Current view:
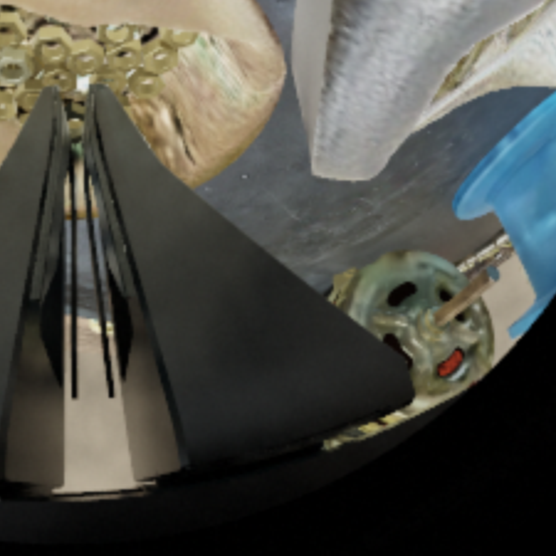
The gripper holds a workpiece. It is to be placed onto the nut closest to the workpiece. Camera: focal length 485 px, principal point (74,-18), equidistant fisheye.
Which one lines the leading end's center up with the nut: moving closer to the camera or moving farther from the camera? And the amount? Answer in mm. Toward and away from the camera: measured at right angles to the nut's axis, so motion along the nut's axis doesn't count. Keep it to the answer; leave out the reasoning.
0 mm
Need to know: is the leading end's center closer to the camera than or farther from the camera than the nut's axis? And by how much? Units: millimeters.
0 mm
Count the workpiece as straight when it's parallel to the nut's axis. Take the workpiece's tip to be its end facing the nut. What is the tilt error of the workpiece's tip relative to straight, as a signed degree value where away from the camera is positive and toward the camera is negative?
+18°
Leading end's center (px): (73,118)
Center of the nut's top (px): (60,83)
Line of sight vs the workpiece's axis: 32 deg
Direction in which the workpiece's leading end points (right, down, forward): [-0.03, -0.28, 0.96]
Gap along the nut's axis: 11 mm
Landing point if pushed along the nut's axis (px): (71,83)
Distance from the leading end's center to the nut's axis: 3 mm
